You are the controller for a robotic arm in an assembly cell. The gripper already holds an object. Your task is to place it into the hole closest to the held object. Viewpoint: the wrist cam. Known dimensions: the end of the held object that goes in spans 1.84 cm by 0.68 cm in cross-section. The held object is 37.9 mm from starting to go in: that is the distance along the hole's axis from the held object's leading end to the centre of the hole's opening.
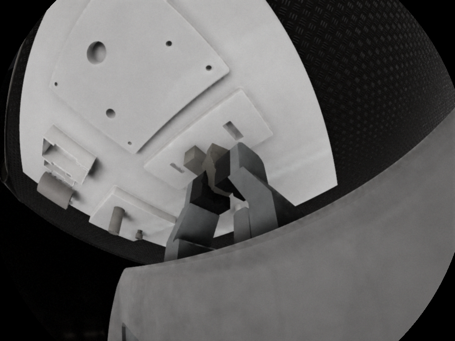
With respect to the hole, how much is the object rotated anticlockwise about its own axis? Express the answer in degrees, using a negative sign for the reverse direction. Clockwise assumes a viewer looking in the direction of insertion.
24
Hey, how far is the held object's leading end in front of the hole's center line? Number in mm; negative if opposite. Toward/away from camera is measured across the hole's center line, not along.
12.5
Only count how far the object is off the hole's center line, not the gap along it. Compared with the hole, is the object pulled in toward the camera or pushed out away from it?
Pulled in
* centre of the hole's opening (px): (233, 131)
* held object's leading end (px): (223, 153)
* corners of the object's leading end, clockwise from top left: (212, 142), (240, 155), (234, 162), (206, 151)
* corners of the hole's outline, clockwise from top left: (222, 126), (230, 120), (243, 136), (236, 141)
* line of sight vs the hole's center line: 35°
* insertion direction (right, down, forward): [-0.09, -0.73, 0.68]
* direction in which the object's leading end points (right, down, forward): [-0.02, -0.73, 0.68]
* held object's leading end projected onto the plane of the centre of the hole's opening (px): (220, 120)
